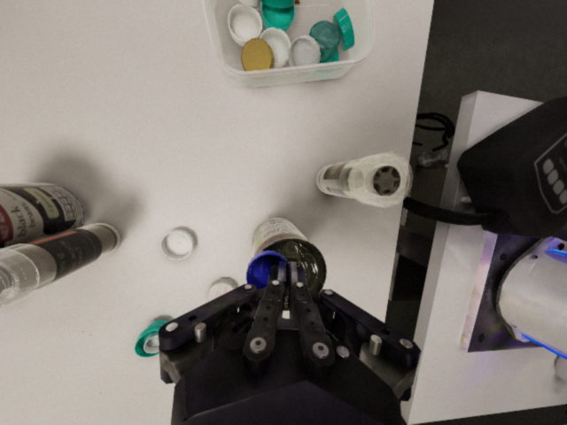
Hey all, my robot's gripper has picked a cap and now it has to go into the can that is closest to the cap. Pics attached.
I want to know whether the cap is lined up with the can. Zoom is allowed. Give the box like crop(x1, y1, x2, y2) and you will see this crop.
crop(140, 130, 360, 350)
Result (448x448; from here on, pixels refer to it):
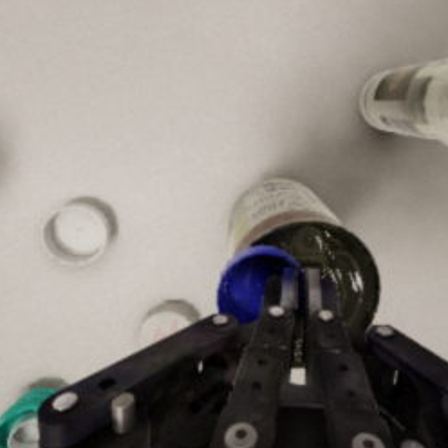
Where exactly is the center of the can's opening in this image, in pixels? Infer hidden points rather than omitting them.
[305, 296]
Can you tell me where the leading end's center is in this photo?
[261, 284]
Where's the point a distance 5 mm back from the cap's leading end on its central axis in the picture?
[262, 289]
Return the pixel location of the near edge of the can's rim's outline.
[284, 225]
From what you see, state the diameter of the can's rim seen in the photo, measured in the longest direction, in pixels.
155
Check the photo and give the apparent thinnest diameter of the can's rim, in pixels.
140
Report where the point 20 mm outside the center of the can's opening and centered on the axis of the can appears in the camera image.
[314, 318]
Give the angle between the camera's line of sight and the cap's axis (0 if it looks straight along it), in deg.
26
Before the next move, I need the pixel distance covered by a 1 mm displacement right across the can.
2.1
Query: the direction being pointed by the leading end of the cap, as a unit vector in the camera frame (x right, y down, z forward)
[-0.16, -0.16, 0.97]
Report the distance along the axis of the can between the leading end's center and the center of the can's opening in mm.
2 mm
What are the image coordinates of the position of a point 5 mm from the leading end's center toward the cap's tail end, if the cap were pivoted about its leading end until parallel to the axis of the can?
[262, 289]
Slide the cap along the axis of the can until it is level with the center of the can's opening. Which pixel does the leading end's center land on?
[260, 283]
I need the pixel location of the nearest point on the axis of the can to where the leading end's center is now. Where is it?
[305, 298]
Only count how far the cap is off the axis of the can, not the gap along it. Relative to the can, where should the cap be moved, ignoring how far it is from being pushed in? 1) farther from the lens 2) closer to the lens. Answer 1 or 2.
1
